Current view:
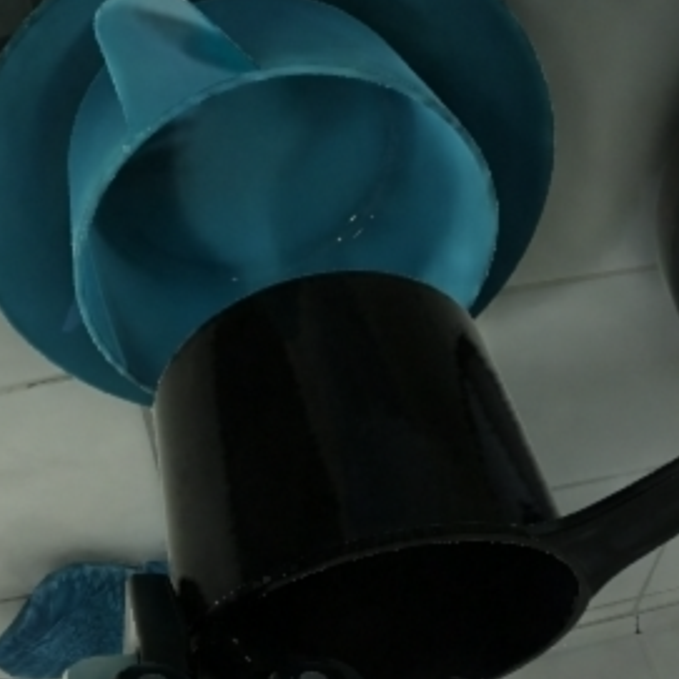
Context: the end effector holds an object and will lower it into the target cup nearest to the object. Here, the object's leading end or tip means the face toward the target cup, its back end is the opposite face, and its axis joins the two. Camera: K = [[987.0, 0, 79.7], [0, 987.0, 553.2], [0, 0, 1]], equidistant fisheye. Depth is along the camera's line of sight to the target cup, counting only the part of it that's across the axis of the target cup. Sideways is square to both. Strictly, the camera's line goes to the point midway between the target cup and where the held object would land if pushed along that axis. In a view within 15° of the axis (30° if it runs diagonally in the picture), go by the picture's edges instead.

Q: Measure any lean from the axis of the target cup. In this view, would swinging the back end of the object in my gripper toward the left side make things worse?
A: Yes
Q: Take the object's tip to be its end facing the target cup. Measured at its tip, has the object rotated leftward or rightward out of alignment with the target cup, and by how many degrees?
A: Rightward, 3°
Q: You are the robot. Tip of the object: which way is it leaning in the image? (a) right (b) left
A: a
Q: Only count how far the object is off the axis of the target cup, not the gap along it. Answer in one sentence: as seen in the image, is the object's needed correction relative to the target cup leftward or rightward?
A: Its needed correction is rightward.
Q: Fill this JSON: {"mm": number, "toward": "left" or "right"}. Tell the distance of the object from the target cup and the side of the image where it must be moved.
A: {"mm": 4.2, "toward": "right"}
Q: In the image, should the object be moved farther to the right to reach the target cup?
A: Yes
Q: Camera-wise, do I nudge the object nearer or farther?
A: nearer
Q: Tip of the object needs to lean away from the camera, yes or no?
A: Yes
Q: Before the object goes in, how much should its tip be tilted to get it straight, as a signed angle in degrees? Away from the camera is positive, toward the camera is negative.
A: +5°
